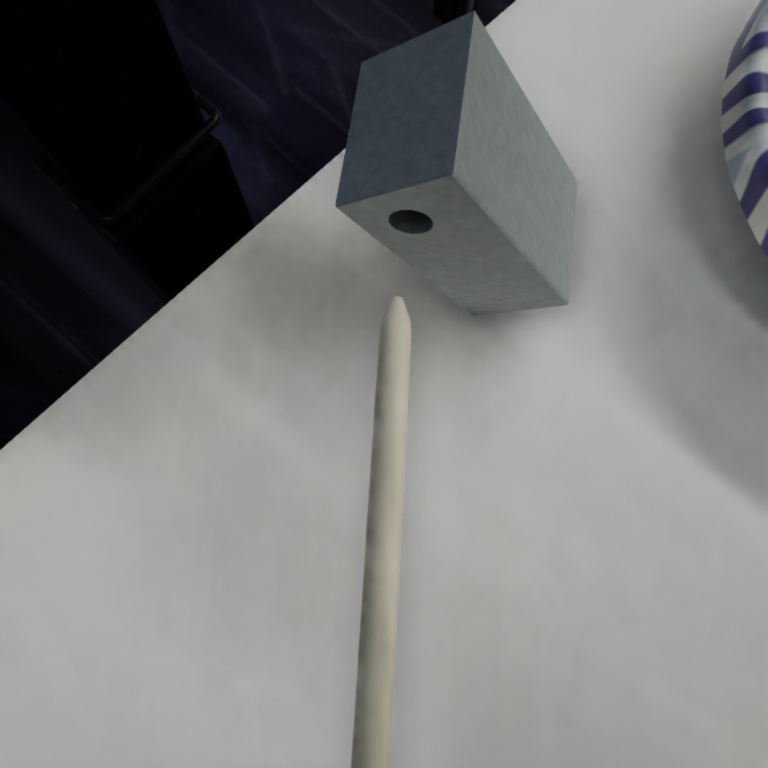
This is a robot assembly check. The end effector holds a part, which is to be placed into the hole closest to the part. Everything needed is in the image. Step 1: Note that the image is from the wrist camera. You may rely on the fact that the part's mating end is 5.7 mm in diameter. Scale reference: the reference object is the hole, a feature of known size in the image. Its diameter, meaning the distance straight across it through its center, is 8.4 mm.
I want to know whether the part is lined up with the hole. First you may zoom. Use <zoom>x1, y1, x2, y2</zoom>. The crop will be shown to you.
<zoom>260, 140, 600, 480</zoom>
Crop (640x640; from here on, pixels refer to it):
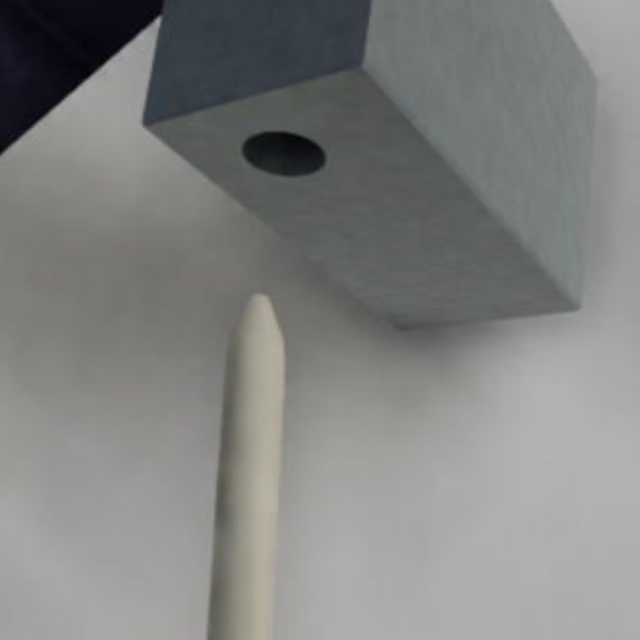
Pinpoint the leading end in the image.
x=258, y=298
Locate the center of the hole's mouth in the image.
x=283, y=154
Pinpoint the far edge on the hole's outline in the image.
x=280, y=175
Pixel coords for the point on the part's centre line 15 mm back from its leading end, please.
x=249, y=451
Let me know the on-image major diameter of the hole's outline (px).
85
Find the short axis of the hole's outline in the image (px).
44
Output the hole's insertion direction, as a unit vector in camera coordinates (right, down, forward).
[0.14, -0.96, 0.25]
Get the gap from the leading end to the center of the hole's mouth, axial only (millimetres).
16.4
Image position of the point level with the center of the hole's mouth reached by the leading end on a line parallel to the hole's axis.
x=281, y=144
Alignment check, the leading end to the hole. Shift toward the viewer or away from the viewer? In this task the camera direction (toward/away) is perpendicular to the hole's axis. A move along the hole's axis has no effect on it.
Away
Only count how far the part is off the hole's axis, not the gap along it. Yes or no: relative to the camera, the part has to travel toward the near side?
No
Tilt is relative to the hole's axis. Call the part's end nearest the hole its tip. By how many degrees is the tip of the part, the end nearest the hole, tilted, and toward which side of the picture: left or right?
5° to the left
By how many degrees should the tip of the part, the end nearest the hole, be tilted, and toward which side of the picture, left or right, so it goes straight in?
5° to the right
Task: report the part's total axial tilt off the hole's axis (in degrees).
5
